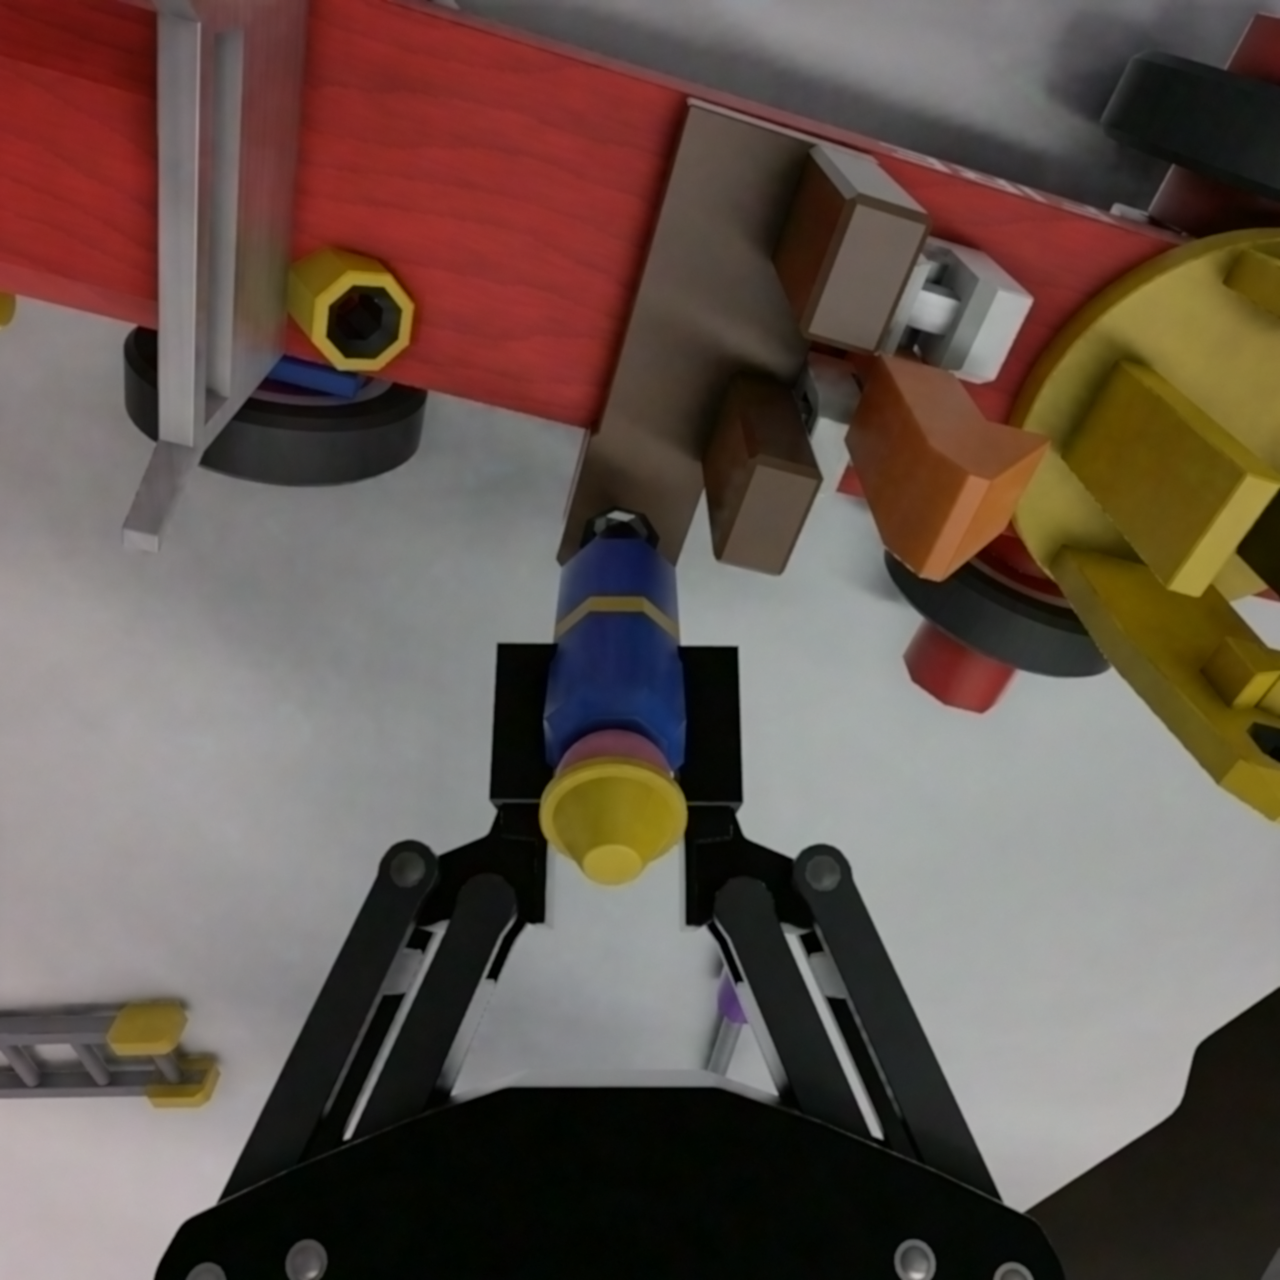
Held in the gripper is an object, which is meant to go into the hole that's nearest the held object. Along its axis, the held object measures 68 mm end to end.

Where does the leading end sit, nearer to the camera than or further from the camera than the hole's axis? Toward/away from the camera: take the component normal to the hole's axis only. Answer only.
nearer
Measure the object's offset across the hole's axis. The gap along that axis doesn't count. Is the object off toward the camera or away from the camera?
toward the camera
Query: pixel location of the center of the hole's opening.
(619, 542)
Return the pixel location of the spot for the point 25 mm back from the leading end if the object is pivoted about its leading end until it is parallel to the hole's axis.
(617, 623)
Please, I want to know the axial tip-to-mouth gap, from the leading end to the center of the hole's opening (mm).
2.4
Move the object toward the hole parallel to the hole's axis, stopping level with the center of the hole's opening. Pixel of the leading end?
(620, 524)
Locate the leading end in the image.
(619, 532)
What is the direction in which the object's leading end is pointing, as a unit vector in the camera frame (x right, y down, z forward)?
[0.00, -0.58, 0.82]
